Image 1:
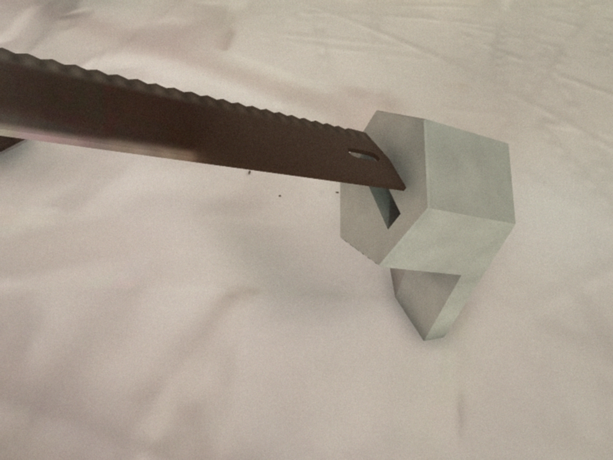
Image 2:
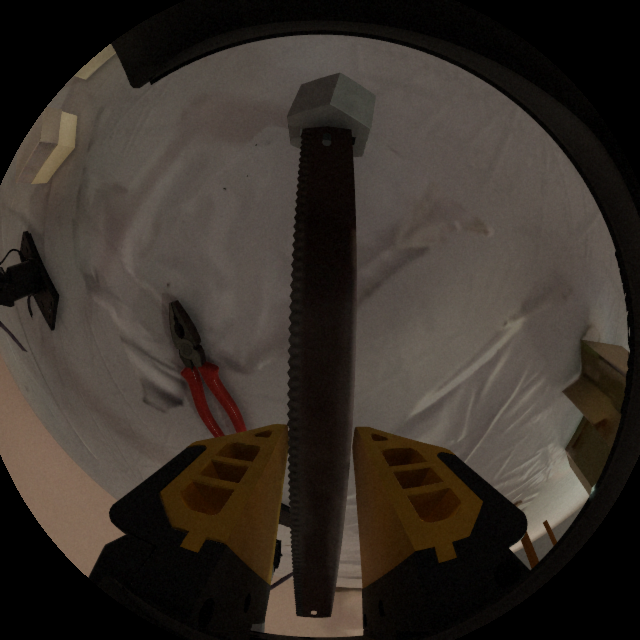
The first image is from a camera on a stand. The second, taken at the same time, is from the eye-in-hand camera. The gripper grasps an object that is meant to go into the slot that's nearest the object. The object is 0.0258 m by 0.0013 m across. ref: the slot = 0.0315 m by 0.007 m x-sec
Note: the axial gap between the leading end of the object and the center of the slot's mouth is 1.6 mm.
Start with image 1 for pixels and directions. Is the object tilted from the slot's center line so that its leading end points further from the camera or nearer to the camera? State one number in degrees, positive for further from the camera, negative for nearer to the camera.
10.0
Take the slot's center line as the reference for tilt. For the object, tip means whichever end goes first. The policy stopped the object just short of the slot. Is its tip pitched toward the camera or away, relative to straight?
Its tip is pitched away from the camera.
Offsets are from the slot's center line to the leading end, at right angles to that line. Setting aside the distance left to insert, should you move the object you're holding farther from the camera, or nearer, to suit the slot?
Farther
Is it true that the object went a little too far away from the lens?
No
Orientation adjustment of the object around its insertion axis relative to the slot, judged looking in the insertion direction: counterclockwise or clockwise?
clockwise
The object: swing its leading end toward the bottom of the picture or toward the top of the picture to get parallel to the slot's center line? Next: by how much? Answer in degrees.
2.0° down
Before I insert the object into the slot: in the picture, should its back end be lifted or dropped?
Lifted
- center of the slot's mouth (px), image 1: (377, 185)
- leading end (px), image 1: (388, 161)
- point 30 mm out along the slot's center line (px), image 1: (291, 168)
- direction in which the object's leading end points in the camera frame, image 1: [0.81, 0.04, 0.59]
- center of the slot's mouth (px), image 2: (327, 136)
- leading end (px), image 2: (327, 127)
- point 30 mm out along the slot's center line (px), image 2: (317, 175)
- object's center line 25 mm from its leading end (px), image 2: (326, 158)
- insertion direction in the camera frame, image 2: [0.19, -0.98, 0.00]
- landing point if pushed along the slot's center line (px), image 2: (327, 125)
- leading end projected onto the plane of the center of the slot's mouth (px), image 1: (392, 162)
